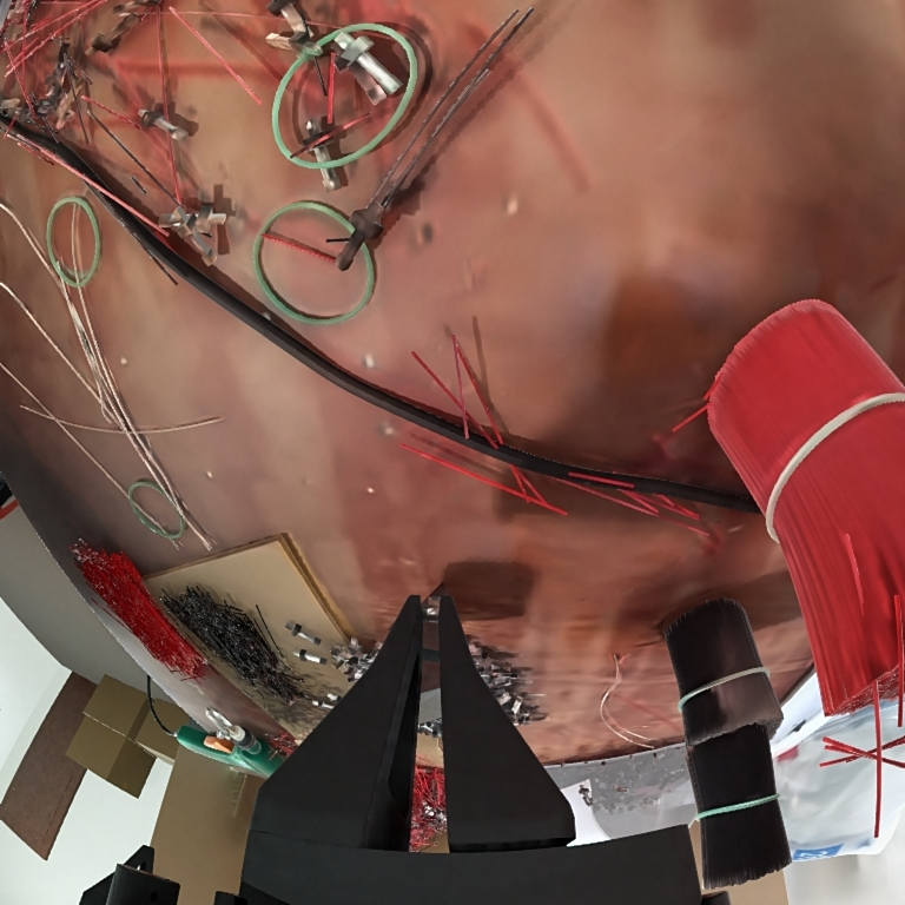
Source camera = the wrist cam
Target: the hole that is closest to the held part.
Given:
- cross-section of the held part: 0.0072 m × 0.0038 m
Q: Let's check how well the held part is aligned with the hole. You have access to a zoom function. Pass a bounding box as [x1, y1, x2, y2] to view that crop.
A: [330, 520, 500, 690]
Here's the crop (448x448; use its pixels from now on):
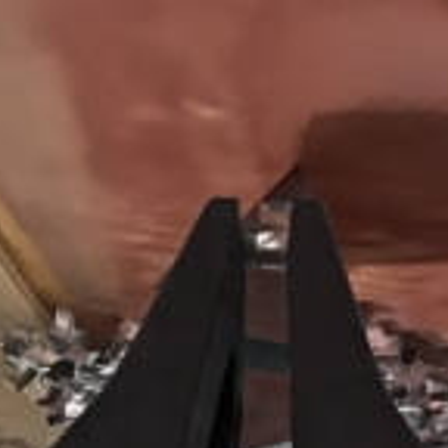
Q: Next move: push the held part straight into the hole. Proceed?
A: No. Swing the held part's tail end 18° further from the camera, pivoting on its leading end. Twist it 10° clockwise, as seen from its tail end. Then push it straight in.
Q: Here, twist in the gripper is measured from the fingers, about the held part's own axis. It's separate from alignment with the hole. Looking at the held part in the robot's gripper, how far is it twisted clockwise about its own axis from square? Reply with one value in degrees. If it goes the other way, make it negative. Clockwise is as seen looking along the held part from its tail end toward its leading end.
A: 0
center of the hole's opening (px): [257, 354]
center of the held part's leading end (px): [267, 263]
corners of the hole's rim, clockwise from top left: [230, 333], [291, 344], [285, 375], [223, 363]
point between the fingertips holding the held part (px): [267, 228]
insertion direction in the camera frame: [-0.10, 0.81, 0.57]
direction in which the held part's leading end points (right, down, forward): [-0.09, 0.60, 0.80]
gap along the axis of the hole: 23 mm
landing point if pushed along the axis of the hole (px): [256, 355]
